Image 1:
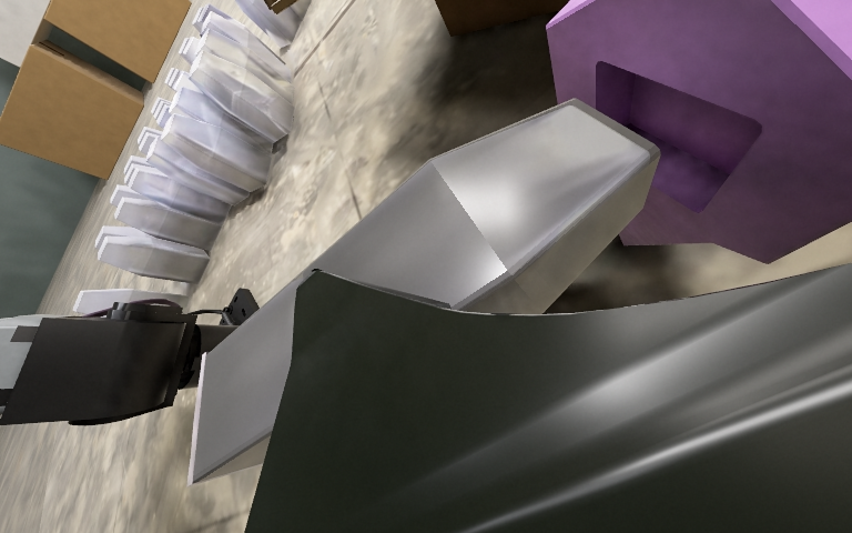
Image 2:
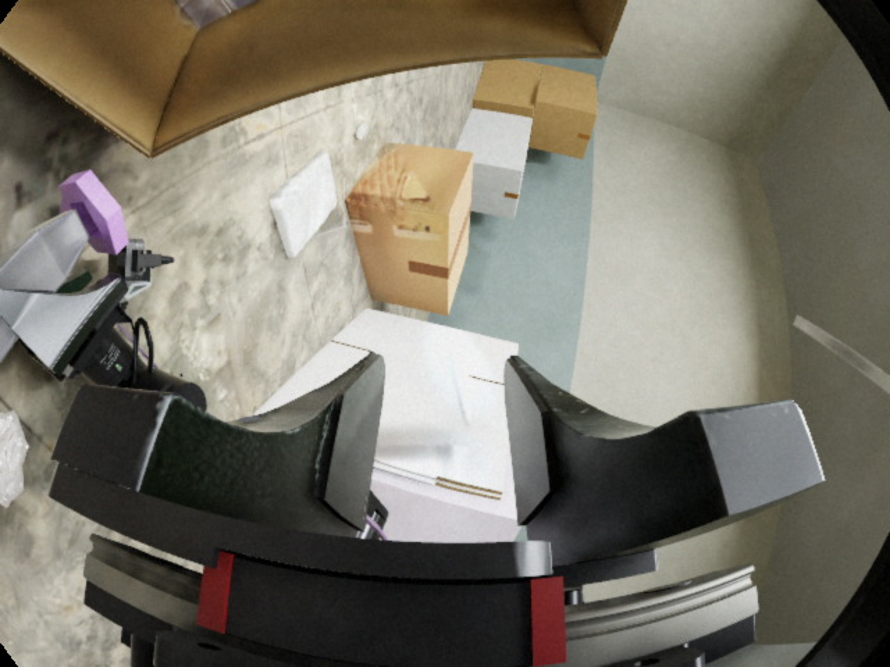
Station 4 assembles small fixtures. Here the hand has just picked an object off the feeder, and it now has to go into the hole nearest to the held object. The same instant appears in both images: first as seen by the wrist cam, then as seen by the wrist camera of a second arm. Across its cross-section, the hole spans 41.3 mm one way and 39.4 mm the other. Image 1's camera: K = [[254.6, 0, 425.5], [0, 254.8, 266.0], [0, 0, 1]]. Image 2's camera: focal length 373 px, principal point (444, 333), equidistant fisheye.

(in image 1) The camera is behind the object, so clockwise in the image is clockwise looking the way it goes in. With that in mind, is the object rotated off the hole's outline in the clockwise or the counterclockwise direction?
It's rotated off in the counterclockwise direction.
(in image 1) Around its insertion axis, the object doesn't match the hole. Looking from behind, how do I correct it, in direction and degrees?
Clockwise by 2°
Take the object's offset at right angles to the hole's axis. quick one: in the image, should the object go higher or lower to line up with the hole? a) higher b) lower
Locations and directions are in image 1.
b
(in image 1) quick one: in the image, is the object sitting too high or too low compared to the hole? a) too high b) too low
a
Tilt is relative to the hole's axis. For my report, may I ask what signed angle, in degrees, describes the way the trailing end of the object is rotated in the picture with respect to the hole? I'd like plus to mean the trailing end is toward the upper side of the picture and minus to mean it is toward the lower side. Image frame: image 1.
+4°
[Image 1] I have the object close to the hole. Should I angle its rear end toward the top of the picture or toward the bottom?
Bottom
